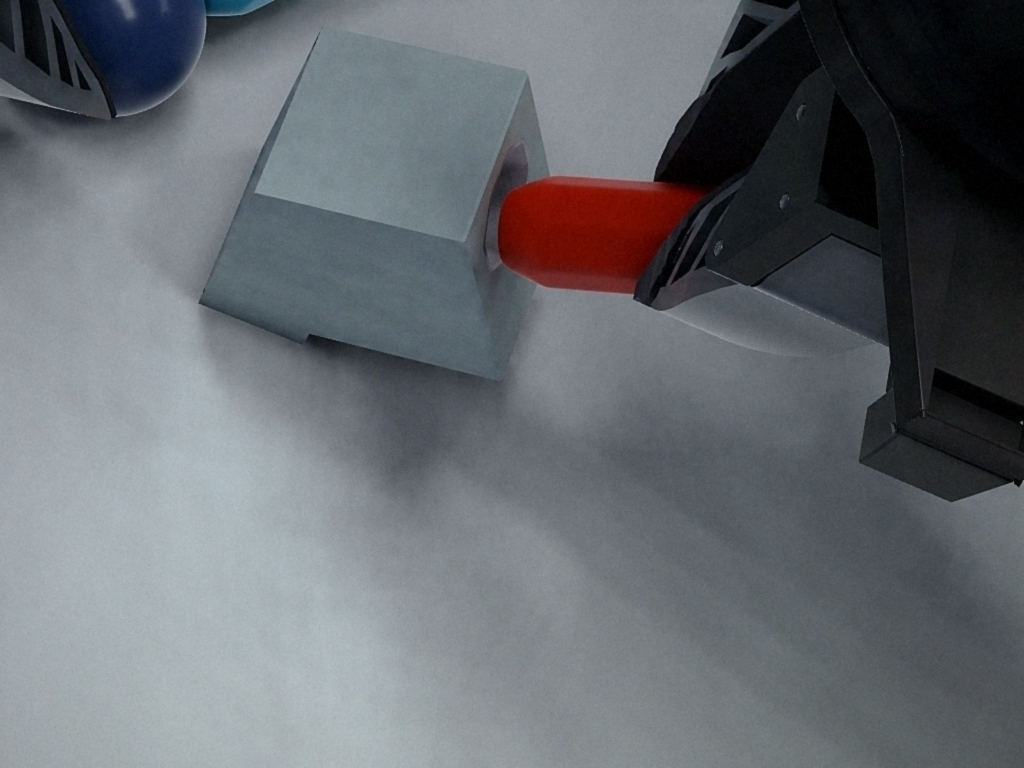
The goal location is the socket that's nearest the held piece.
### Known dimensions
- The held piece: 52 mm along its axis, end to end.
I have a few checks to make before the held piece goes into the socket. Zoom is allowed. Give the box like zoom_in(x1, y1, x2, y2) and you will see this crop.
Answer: zoom_in(410, 140, 690, 420)
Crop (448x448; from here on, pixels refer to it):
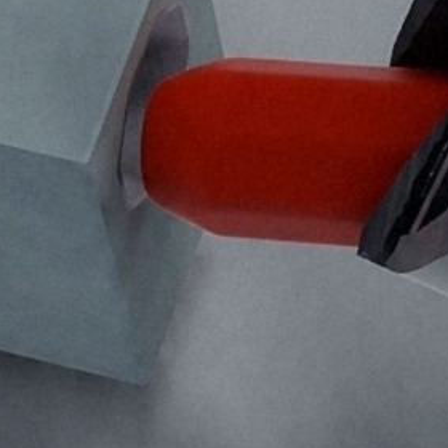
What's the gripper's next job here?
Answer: Tilt the held piece's back end 9 degrees toward the bottom of the picture and 2 degrees to the far side, pivoting on its leading end. Move the held piece 3.9 mm toward the top of the picture and 2.3 mm to the far side. Then guide it straight in.
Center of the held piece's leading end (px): (157, 141)
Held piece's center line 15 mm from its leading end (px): (293, 151)
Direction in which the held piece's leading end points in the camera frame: [-0.96, -0.08, 0.28]
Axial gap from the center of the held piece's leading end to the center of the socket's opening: 1.7 mm
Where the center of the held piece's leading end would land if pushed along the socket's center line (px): (141, 137)
